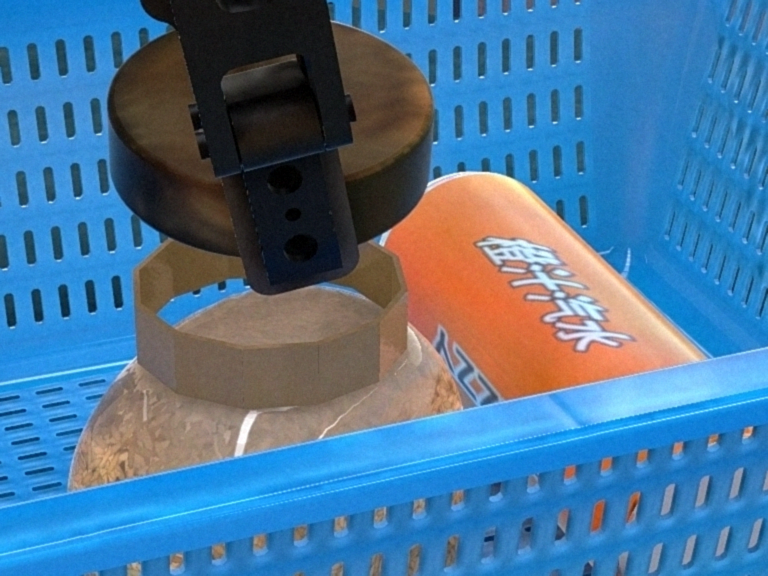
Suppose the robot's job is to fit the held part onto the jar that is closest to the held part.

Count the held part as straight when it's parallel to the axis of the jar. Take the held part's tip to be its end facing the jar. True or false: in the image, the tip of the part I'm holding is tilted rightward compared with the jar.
False
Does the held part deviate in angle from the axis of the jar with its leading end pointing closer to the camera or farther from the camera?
Farther
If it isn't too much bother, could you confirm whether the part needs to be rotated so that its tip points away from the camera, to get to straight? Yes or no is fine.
No
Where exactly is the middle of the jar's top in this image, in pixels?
(269, 280)
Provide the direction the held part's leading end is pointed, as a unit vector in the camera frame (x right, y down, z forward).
[-0.04, 0.79, 0.61]
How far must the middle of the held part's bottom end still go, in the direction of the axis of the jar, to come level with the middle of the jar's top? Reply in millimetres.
26.8 mm
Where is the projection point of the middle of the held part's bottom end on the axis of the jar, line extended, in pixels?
(266, 165)
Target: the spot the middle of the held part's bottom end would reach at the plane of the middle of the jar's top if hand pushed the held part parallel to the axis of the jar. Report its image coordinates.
(272, 281)
